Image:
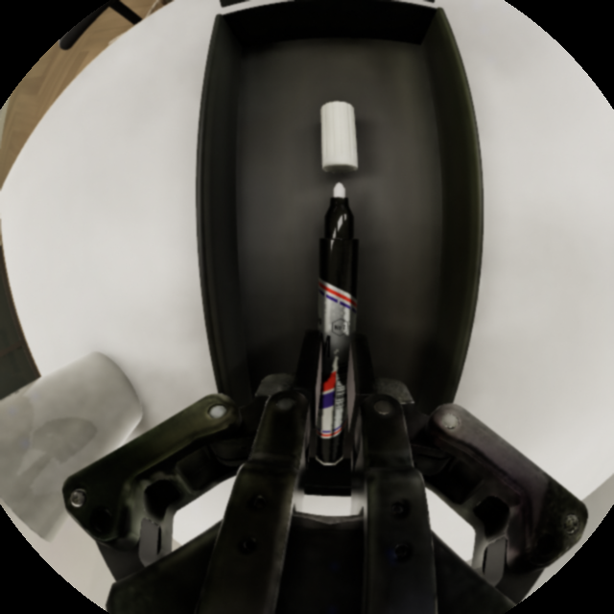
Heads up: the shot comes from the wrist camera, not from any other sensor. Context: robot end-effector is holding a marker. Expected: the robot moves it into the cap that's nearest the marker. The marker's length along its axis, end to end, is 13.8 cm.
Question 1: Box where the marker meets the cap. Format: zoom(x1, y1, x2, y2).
zoom(280, 150, 410, 280)
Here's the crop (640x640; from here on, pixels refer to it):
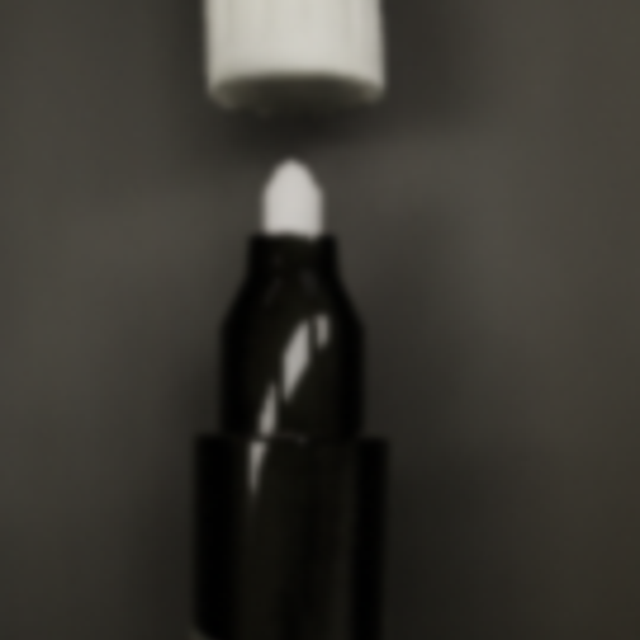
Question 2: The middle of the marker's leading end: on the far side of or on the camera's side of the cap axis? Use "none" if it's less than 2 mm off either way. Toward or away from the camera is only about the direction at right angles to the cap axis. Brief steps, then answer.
Leading end at (292, 161), cap at (296, 96)
Gap along the axis ≈ 6.3 mm
Pushed straight in, it lands at (289, 83)
Its miss has a component of 12.3 px towards the camera
Scale that way ≈ 3.3 px/mm
Offset = 12.3 / 3.3 = 3.7 mm
=> camera's side
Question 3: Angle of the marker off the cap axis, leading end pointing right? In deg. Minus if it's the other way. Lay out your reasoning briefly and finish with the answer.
Leading end at (292, 161)
30 mm back along its center line: (290, 549)
If it were straight, that would be at (297, 550)
The difference has a component of 7.4 px left
At about 13.14 px/mm, that's 7.4 / 13.14 = 0.6 mm
Its rear end leans asin(0.6 / 30) = 1° that way, so its leading end points right
=> 1
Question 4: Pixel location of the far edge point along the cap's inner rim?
(296, 113)
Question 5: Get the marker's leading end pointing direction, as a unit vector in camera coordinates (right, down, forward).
[-0.01, -0.95, -0.30]
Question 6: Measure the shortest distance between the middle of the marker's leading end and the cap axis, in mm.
3.7 mm
